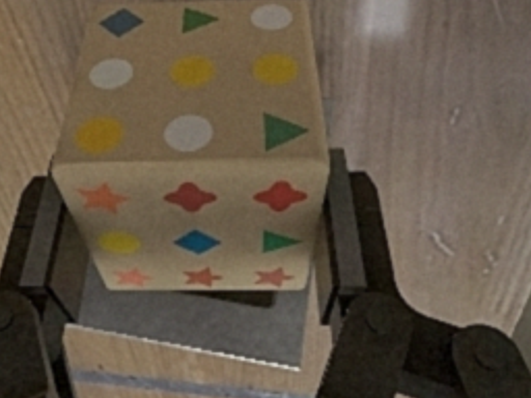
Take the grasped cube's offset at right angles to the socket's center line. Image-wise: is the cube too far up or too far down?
Too far down
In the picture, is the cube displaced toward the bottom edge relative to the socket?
Yes
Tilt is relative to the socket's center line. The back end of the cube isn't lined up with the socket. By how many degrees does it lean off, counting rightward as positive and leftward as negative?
-2.5°
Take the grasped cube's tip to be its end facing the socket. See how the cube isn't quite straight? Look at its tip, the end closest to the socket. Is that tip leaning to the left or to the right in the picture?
Right
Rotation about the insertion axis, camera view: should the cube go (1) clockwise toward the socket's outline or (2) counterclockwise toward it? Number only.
1
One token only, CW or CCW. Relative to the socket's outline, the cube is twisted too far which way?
CCW
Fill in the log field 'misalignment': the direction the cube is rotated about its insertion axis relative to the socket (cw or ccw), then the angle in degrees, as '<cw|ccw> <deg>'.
ccw 9.6
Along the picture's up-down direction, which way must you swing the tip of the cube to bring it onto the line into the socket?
Upward
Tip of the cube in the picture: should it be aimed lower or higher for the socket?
higher
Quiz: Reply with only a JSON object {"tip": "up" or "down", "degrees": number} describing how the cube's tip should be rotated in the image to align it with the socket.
{"tip": "up", "degrees": 23.1}
